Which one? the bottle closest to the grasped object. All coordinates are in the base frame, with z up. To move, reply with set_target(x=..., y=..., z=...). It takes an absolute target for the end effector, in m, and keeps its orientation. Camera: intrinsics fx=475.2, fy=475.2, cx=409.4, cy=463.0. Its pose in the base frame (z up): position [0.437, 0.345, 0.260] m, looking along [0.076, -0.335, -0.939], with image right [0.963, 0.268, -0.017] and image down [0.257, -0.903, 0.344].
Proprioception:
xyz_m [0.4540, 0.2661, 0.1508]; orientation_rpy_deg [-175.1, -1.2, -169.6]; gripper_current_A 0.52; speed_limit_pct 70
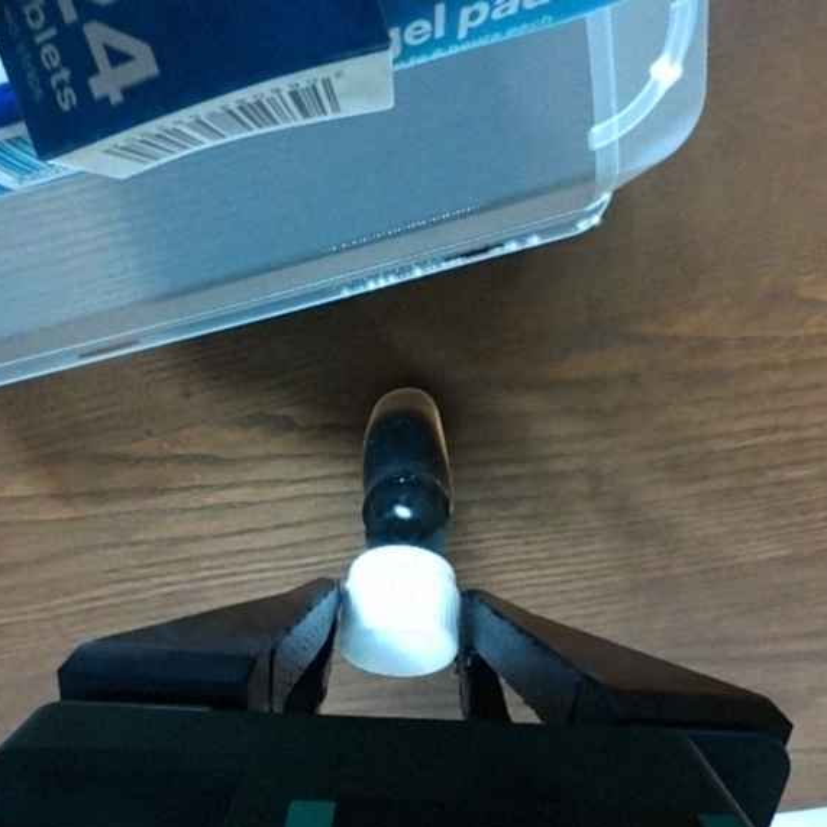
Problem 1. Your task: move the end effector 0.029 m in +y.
set_target(x=0.4540, y=0.2951, z=0.1508)
